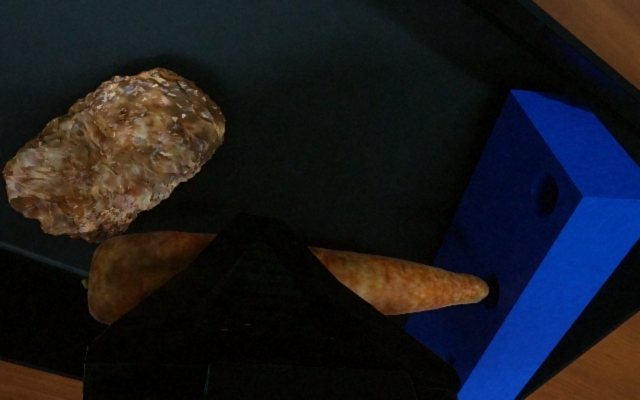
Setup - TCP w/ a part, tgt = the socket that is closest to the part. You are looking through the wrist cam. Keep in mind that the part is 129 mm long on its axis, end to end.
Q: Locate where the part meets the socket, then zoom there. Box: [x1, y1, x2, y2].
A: [350, 220, 530, 400]
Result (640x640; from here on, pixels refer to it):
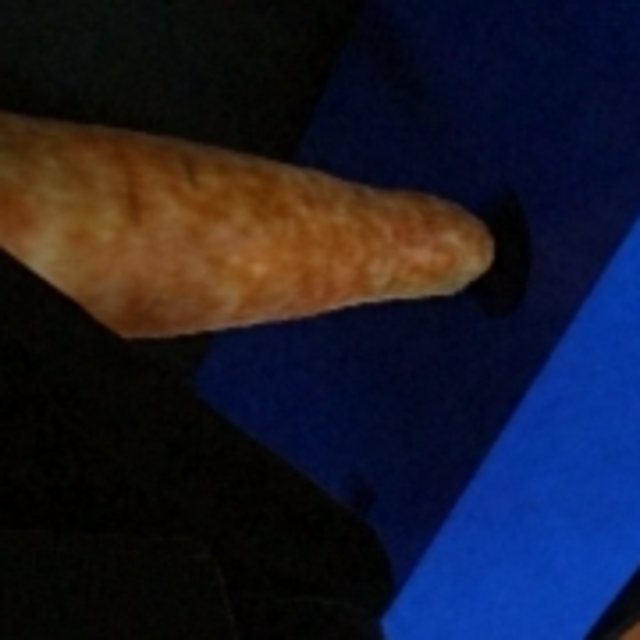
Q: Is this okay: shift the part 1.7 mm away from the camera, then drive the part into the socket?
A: Not yet. Swing the part's back end 6° away from the camera, pivoting on its leading end. Then make that move, and push it straight in.
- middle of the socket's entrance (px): (495, 247)
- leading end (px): (490, 247)
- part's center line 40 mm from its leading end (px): (105, 237)
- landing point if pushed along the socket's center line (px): (503, 247)
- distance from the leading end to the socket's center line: 1.7 mm
